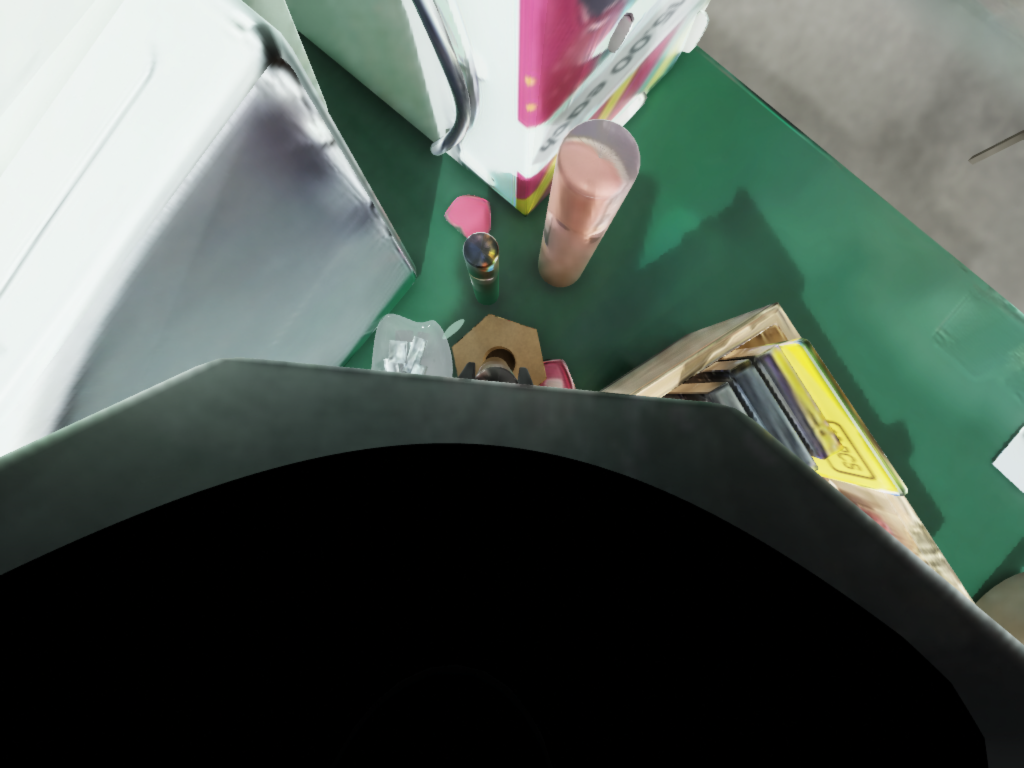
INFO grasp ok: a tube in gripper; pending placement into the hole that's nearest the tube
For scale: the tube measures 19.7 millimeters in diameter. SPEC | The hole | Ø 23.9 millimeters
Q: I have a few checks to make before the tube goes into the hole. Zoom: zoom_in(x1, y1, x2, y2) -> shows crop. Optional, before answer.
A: zoom_in(440, 300, 540, 400)
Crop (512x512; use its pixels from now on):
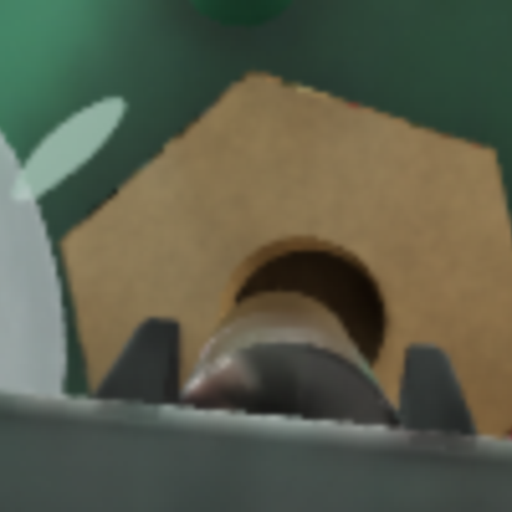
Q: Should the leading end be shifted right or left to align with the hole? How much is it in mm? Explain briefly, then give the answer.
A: Leading end at (279, 364), hole at (301, 321)
Gap along the axis ≈ 14.0 mm
Pushed straight in, it lands at (287, 369)
Its miss has a component of 14.6 px left
Scale that way ≈ 7.05 px/mm
Offset = 14.6 / 7.05 = 2.1 mm
So: right, 2.1 mm
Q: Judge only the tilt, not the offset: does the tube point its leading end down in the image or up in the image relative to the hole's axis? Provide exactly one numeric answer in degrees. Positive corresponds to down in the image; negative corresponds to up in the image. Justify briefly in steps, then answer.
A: Leading end at (279, 364)
50 mm back along its center line: (281, 403)
If it were straight, that would be at (245, 342)
The difference has a component of 60.3 px down in the image
At about 9.42 px/mm, that's 60.3 / 9.42 = 6.4 mm
Its top leans asin(6.4 / 50) = 7° that way, so its leading end points up in the image
So: -7
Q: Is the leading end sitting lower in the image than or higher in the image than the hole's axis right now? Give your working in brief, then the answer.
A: Leading end at (279, 364), hole at (301, 321)
Gap along the axis ≈ 14.0 mm
Pushed straight in, it lands at (287, 369)
Its miss has a component of 48.3 px down in the image
Scale that way ≈ 7.06 px/mm
Offset = 48.3 / 7.06 = 6.8 mm
So: lower
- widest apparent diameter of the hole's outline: 170 px
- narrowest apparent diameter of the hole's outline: 168 px
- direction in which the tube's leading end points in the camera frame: [-0.05, -0.12, 0.99]
